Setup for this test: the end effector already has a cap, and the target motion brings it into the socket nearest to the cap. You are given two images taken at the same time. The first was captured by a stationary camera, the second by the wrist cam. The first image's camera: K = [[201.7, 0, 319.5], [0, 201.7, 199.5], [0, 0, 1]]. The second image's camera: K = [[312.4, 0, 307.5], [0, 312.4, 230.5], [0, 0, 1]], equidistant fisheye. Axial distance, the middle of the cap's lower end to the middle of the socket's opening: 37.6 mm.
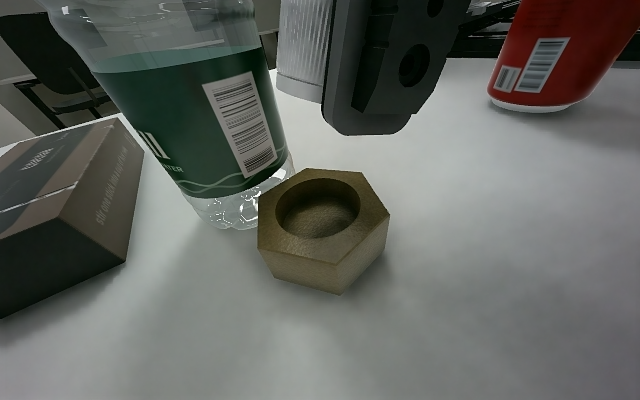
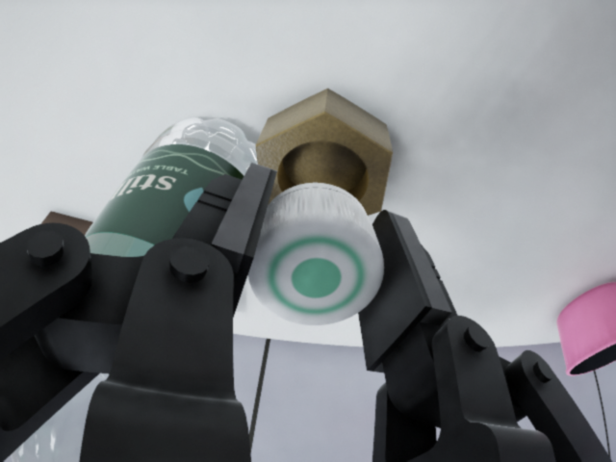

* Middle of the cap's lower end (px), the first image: [326, 97]
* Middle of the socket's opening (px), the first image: [317, 203]
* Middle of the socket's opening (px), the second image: [322, 180]
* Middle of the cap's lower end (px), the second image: [314, 235]
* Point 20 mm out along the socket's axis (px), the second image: [318, 217]
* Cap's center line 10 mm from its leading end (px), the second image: [315, 255]
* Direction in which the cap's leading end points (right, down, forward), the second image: [-0.01, -0.47, 0.88]
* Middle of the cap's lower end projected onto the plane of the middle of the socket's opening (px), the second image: [323, 157]
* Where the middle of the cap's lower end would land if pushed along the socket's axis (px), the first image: [335, 191]

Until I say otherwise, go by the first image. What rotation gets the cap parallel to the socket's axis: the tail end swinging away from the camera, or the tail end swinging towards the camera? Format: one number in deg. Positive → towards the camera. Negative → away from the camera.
+7

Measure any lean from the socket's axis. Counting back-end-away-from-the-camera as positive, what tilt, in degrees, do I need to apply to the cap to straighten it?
-7 degrees

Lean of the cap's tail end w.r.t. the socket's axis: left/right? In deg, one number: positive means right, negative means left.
+19

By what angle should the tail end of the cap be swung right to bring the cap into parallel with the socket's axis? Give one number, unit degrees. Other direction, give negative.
-19

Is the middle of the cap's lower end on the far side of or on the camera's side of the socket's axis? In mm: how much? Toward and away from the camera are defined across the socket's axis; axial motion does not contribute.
6.3 mm to the far side

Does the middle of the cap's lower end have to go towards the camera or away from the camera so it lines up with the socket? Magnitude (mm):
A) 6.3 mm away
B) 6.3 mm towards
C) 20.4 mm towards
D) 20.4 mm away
B
